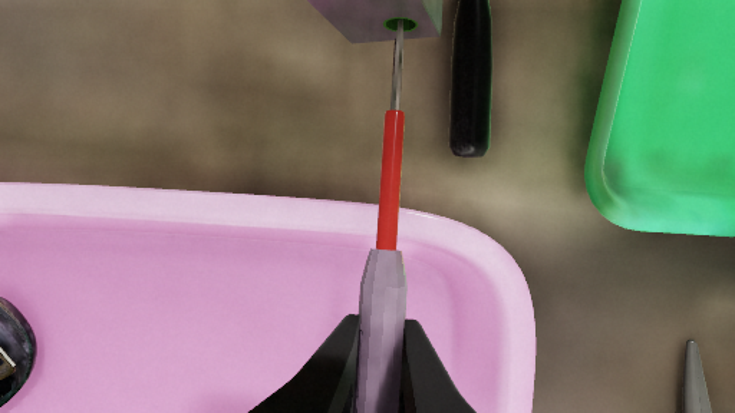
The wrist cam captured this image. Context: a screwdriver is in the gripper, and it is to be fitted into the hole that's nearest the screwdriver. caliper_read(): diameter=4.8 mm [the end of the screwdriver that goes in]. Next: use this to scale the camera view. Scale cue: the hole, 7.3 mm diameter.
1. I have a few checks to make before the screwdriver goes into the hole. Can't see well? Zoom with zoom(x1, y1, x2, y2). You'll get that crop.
zoom(270, 0, 450, 180)
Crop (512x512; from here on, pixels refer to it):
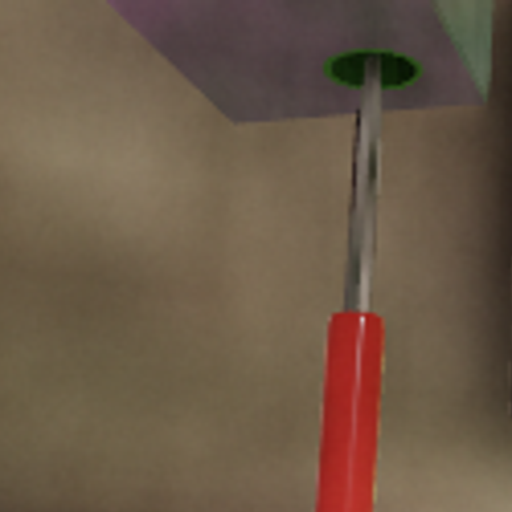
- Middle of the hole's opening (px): x=373, y=70
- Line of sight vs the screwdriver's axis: 66°
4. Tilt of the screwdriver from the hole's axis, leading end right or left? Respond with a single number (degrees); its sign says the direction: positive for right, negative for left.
0
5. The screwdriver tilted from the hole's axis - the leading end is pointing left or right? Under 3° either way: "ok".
ok
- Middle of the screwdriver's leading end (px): x=373, y=57
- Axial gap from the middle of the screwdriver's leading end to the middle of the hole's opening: 0.0 mm
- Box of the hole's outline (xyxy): [330, 52, 415, 87]
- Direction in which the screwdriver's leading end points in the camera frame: [0.07, -1.00, 0.05]
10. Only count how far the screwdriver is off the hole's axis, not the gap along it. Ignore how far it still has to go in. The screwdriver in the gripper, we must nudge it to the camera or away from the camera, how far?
Away from the camera, 2.7 mm.
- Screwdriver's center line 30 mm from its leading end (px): x=350, y=414
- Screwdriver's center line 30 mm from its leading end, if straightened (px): x=353, y=415
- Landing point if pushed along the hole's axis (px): x=373, y=56
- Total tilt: 1°
